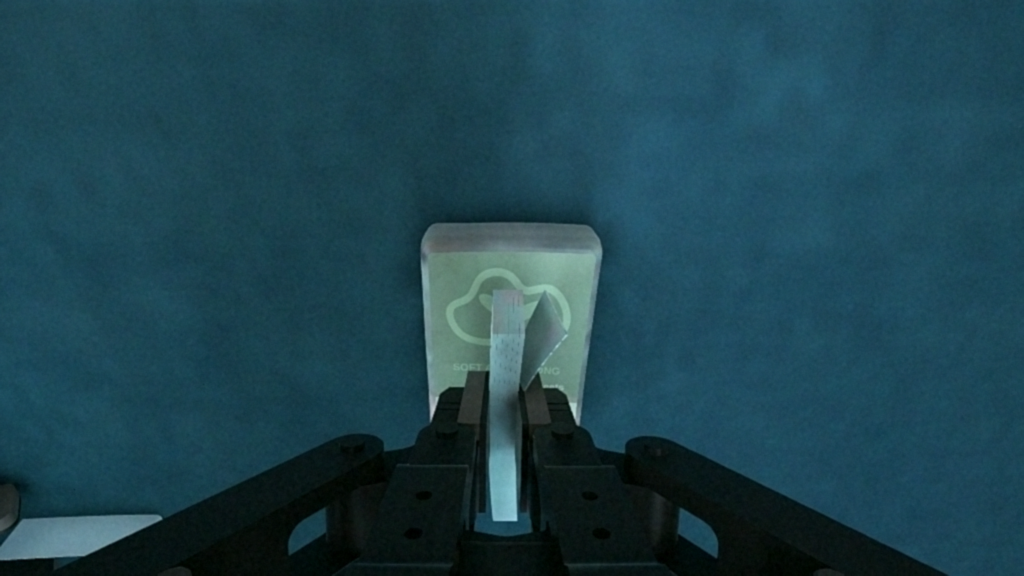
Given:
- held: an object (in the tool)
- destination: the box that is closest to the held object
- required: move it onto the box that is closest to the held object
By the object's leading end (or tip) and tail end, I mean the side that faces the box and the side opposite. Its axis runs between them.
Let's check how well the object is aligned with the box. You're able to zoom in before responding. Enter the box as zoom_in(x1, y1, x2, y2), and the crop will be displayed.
zoom_in(320, 130, 660, 470)
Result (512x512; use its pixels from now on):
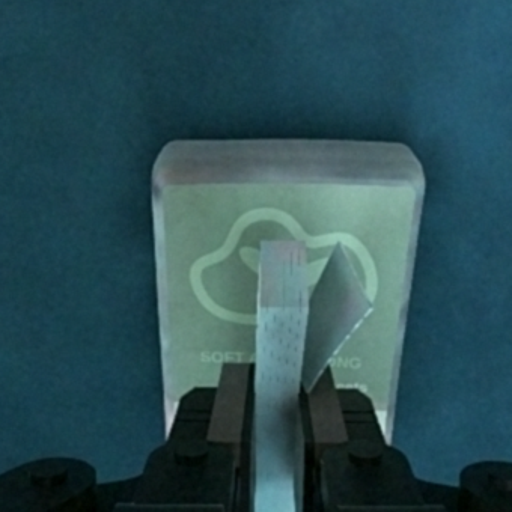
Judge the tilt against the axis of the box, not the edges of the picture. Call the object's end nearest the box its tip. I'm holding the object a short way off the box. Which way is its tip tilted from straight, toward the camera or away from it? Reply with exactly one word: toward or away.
toward
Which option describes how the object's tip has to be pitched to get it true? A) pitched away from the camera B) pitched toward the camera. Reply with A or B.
A
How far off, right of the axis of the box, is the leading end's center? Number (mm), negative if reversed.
0.2
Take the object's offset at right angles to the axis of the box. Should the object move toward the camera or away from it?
toward
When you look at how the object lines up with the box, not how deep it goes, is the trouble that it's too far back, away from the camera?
Yes
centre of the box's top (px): (284, 338)
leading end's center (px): (286, 393)
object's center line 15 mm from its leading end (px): (287, 451)
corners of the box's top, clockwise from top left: (159, 181), (416, 185), (385, 465), (175, 463)
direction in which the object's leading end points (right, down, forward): [-0.02, -0.56, 0.83]
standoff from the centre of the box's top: 15.6 mm
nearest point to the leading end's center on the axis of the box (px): (285, 384)
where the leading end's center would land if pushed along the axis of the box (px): (285, 346)
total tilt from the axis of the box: 5°
